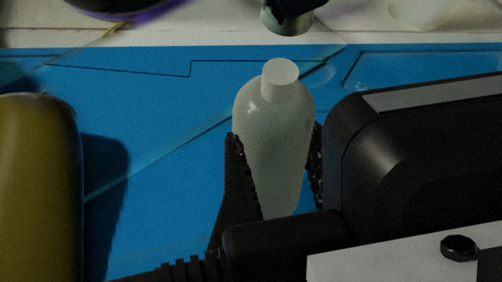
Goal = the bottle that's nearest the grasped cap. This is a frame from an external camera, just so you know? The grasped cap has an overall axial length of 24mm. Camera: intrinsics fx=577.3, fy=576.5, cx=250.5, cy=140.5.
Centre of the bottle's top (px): (280, 71)
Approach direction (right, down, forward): [-0.03, 0.57, 0.82]
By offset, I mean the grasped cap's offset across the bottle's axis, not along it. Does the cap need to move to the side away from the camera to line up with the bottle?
No
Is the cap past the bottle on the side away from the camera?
Yes
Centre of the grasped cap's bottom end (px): (286, 18)
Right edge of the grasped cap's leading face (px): (313, 22)
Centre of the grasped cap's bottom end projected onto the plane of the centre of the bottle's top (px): (282, 56)
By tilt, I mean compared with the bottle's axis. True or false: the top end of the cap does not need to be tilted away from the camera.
True
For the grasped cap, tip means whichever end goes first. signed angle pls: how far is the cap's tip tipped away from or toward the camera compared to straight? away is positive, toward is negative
-3°
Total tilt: 4°
